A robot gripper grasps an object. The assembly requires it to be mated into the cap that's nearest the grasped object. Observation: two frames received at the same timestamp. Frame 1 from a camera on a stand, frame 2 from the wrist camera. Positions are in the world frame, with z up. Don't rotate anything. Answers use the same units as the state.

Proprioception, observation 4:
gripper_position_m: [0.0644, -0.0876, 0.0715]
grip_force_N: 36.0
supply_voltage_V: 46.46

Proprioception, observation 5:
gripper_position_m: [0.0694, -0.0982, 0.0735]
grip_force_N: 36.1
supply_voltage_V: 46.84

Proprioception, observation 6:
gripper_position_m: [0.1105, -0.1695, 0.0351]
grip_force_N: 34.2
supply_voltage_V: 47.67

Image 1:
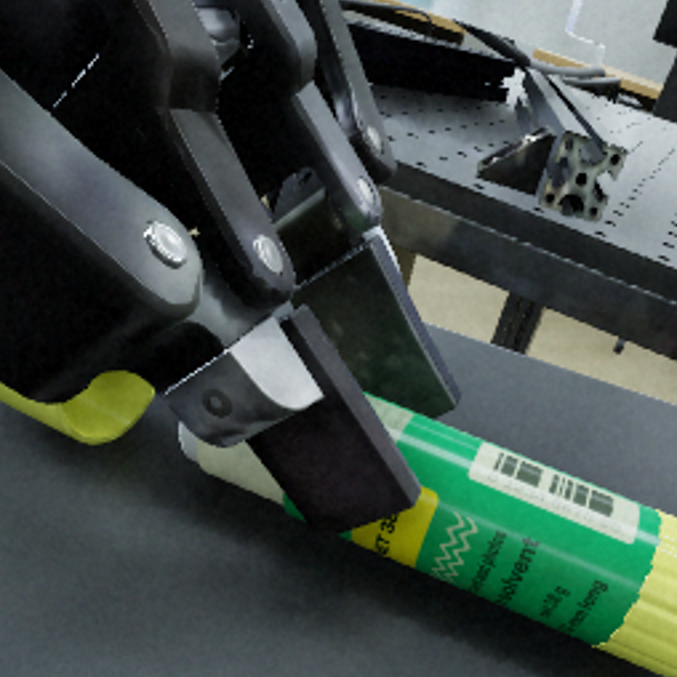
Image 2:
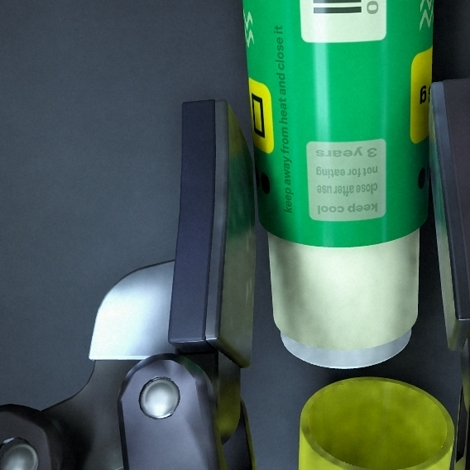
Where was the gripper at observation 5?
[0.0694, -0.0982, 0.0735]
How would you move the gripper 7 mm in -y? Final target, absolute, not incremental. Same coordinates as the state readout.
[0.1105, -0.1765, 0.0351]
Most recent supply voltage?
47.67 V
